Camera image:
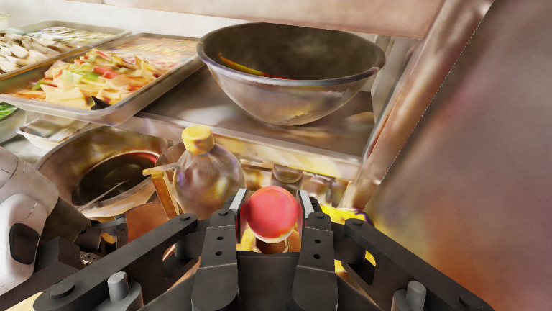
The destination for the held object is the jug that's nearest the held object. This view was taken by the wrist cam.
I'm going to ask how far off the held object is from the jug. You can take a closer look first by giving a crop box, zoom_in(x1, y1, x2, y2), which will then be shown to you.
zoom_in(210, 150, 320, 260)
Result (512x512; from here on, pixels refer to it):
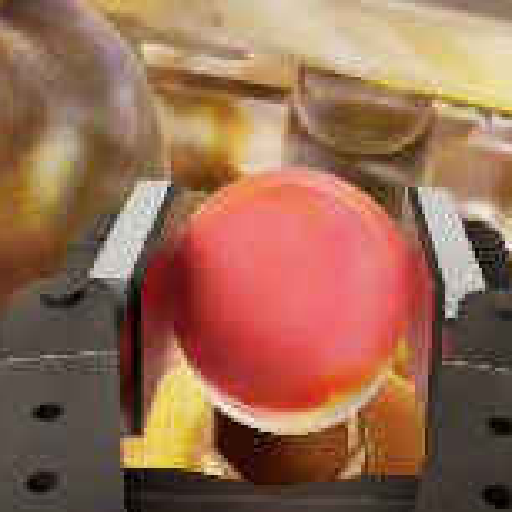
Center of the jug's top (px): (284, 414)
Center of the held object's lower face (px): (290, 316)
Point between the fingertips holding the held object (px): (291, 256)
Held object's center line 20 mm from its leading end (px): (291, 281)
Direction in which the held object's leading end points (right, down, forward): [-0.02, 0.51, 0.86]
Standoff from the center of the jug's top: 24.5 mm
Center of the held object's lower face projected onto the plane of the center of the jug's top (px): (287, 385)
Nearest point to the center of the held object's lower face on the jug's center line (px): (287, 346)

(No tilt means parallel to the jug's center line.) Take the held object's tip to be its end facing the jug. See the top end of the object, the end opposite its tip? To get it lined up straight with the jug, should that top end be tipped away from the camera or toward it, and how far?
Away from the camera, 14.9 degrees.

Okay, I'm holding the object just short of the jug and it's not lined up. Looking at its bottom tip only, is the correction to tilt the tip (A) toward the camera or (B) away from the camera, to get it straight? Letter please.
A

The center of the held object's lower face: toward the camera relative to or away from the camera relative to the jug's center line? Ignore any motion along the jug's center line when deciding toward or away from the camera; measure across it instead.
Away

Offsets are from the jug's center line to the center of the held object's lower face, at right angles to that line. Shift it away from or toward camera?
Toward
